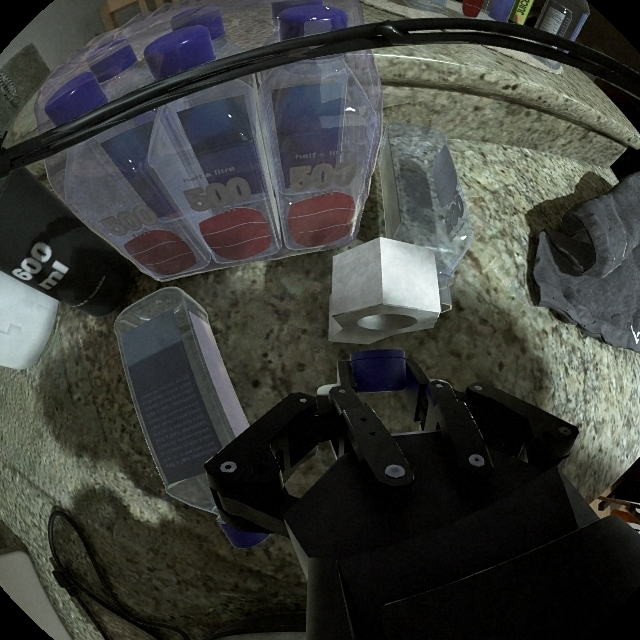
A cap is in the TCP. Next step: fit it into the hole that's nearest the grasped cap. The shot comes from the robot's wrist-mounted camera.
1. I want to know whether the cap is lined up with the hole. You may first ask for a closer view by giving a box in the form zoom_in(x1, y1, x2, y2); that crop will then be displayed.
zoom_in(320, 290, 460, 430)
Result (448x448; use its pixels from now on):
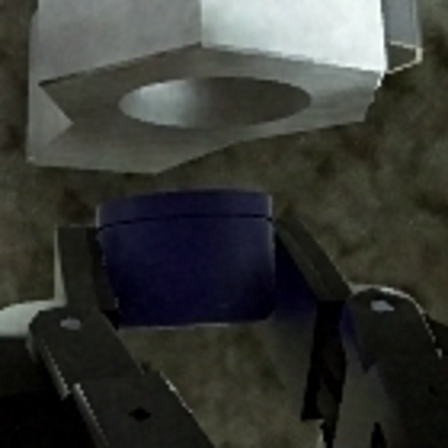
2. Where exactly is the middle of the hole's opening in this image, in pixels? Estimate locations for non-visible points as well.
(215, 104)
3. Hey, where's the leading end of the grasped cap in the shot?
(183, 204)
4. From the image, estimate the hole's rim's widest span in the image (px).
192 px
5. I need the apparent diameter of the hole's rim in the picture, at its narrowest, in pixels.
50 px
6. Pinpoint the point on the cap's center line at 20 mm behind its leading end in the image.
(188, 315)
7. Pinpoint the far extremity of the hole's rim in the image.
(214, 127)
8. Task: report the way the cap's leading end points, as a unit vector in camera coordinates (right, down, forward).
[-0.02, -0.96, 0.26]
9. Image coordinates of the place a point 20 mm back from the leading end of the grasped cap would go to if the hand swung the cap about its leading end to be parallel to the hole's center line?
(182, 316)
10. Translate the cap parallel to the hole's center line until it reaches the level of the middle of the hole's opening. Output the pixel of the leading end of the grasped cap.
(182, 119)
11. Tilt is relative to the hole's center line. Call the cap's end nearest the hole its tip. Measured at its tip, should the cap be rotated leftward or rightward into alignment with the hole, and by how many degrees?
Rightward, 3°
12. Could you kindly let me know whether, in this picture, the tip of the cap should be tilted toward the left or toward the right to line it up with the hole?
The tip should be tilted toward the right.
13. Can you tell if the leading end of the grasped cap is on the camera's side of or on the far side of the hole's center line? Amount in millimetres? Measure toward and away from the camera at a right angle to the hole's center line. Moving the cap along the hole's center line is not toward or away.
Far side, 10 mm
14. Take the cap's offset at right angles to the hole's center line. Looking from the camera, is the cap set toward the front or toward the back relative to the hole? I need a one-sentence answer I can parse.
It is set toward the back.
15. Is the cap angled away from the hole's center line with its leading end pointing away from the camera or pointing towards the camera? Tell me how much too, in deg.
Towards, 1°
